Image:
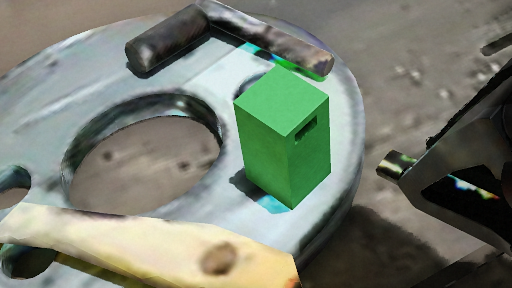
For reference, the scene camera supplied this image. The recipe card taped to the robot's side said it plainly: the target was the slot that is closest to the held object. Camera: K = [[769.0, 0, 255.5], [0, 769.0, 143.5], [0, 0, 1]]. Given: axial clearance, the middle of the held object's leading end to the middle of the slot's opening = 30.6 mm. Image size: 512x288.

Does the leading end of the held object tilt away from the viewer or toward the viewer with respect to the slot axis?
away
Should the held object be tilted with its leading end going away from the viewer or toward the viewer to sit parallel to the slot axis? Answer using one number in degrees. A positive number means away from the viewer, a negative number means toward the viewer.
-7
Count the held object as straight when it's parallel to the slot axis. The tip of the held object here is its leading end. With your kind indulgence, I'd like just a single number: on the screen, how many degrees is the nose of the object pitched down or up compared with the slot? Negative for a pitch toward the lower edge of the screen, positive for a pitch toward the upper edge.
-6°
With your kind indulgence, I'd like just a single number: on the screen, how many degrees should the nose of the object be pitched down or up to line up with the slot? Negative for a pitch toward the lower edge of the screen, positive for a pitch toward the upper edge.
+6°
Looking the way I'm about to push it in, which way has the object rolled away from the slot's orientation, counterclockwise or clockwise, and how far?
Counterclockwise, 8°.
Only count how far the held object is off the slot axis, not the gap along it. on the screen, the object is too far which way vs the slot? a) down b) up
b
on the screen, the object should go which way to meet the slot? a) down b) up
a
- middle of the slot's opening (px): (305,129)
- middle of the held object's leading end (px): (384,161)
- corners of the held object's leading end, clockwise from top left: (391,148), (393,154), (377,175), (374,169)
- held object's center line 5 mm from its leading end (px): (396,167)
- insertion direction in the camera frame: [-0.73, -0.50, 0.47]
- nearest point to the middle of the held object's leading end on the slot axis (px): (375,174)
